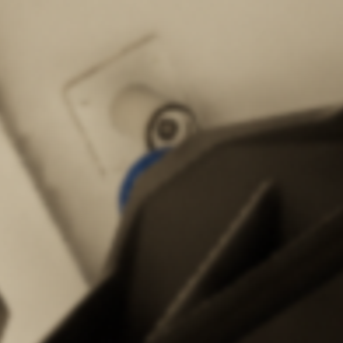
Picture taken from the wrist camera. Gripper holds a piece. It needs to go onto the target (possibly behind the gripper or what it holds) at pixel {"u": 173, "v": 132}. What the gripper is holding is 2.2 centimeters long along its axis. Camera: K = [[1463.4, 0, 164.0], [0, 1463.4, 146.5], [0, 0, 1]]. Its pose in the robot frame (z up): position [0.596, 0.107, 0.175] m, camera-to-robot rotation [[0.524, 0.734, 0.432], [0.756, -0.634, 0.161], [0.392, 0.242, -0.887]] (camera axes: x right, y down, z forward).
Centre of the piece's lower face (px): (168, 197)

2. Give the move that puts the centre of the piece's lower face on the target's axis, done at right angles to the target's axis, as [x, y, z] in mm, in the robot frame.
[-0.5, 8.4, 0.0]

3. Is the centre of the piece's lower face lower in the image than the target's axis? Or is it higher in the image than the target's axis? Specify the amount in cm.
Lower, 0.52 cm

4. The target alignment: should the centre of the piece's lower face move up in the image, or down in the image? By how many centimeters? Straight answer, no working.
Up, 0.52 cm
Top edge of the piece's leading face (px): (167, 145)

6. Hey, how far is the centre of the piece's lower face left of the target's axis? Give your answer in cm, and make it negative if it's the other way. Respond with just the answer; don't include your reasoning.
0.67

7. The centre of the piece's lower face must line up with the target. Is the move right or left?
Right
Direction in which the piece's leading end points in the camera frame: [-0.31, -0.23, 0.92]

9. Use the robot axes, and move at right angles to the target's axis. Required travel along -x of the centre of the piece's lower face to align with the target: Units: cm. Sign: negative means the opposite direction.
0.05

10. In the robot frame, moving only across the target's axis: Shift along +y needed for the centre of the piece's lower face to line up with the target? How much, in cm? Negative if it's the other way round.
0.84

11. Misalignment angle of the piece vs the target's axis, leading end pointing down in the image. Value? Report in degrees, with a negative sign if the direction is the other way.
1
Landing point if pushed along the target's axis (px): (131, 172)
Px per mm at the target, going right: 6.3
